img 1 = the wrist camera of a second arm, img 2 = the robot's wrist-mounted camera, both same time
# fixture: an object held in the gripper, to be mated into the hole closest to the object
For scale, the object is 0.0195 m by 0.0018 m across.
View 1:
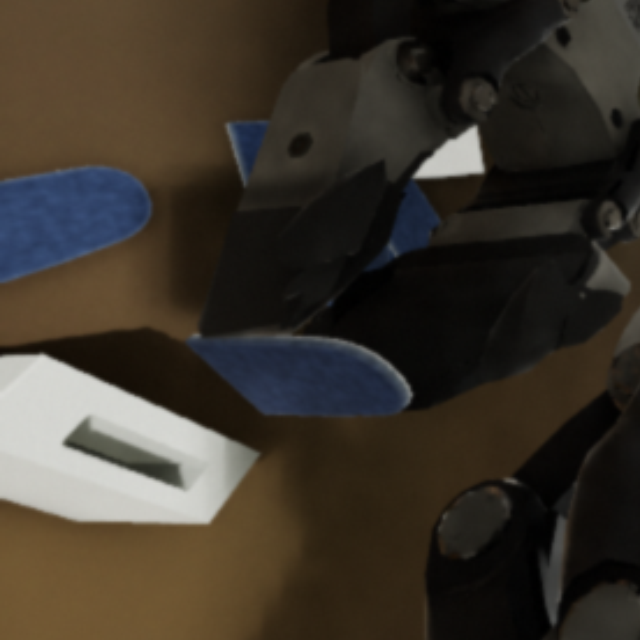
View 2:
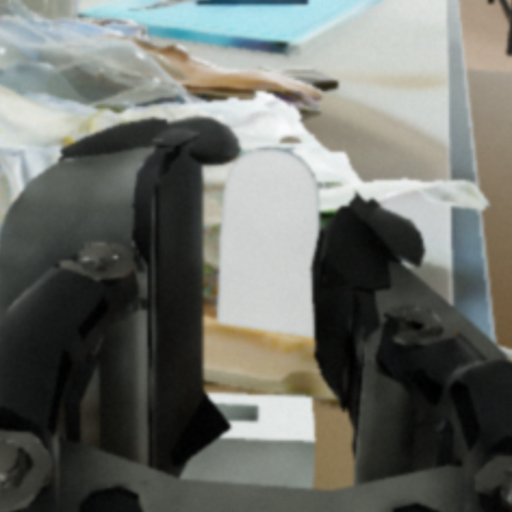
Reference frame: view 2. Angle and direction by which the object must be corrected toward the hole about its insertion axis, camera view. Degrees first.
12.1° counterclockwise
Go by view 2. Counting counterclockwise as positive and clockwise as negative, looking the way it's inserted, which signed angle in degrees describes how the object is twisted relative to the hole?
-12.1°
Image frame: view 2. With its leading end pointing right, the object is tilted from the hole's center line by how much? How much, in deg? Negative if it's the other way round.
-0.3
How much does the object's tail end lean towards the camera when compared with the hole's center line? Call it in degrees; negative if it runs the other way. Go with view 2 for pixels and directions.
-2.6
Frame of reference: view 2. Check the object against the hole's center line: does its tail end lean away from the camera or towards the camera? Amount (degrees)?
Away, 2.6 deg
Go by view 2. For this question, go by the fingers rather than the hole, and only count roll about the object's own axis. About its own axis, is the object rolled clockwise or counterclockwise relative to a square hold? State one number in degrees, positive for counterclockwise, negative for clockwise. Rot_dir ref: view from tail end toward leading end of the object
-11.6
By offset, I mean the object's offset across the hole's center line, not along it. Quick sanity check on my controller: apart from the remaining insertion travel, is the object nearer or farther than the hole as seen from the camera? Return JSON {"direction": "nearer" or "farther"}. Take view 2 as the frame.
{"direction": "nearer"}
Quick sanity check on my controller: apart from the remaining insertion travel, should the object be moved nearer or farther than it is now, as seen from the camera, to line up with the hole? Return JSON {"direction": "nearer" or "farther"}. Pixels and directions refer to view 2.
{"direction": "farther"}
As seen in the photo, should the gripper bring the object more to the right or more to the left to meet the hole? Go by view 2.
It should bring it more to the left.
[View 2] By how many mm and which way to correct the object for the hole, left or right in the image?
12.1 mm left
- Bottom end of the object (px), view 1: [229, 375]
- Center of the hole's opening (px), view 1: [141, 454]
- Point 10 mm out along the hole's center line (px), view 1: [182, 454]
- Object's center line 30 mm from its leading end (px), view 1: [364, 378]
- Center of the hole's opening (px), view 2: [205, 411]
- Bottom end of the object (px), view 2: [266, 329]
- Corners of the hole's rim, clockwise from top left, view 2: [153, 401], [259, 404], [258, 422], [149, 418]
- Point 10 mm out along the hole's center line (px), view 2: [205, 371]
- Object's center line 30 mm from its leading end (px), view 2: [271, 184]
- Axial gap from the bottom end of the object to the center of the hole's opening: 26.7 mm
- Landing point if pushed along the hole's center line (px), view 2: [262, 442]
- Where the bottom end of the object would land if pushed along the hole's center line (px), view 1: [115, 379]
